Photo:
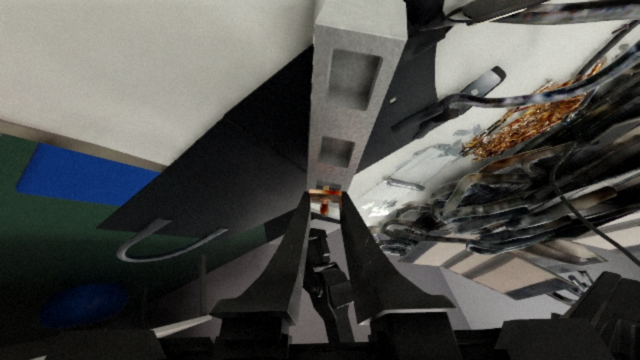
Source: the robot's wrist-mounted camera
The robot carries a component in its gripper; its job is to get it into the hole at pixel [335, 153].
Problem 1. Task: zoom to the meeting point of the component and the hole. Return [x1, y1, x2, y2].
[250, 100, 400, 250]
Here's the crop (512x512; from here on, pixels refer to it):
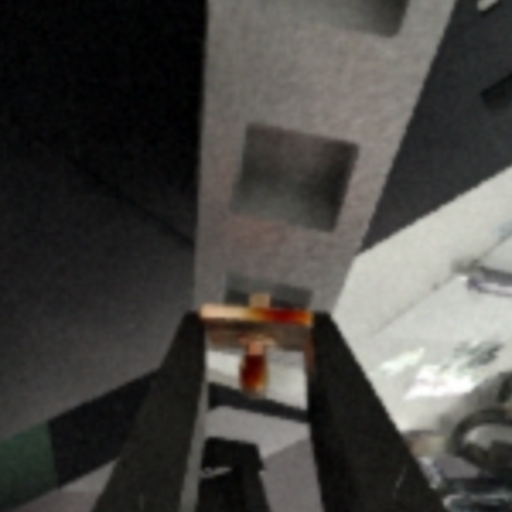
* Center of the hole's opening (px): x=290, y=181
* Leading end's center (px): x=259, y=296
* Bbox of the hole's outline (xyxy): [229, 119, 362, 233]
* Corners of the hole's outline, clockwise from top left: x=240, y=119, x=362, y=144, x=333, y=233, x=229, y=211
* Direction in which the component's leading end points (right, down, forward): [0.08, -0.95, 0.30]
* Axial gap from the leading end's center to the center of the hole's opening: 14.7 mm
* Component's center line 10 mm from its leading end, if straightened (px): x=250, y=341
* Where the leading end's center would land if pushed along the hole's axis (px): x=273, y=235
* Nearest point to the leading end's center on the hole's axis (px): x=276, y=245
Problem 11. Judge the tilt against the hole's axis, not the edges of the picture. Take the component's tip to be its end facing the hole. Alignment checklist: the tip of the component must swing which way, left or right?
right
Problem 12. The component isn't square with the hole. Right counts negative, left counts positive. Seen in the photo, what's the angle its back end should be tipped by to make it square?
8°
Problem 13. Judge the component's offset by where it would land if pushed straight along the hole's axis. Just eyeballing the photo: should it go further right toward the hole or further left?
It should go further right.
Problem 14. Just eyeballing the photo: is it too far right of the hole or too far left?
It's too far left.
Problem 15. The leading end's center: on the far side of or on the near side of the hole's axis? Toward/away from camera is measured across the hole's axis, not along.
Far side
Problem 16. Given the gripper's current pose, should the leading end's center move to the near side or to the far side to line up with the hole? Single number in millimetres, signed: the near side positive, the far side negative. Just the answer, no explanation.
18.0
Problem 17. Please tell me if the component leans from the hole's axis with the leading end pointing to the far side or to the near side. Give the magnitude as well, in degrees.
15 deg to the near side
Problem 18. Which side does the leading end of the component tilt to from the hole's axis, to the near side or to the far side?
Near side
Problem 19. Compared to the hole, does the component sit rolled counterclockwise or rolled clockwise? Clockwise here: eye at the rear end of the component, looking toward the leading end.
Counterclockwise
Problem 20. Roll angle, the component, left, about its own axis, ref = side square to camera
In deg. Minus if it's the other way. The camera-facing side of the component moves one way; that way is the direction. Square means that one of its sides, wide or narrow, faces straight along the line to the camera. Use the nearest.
3
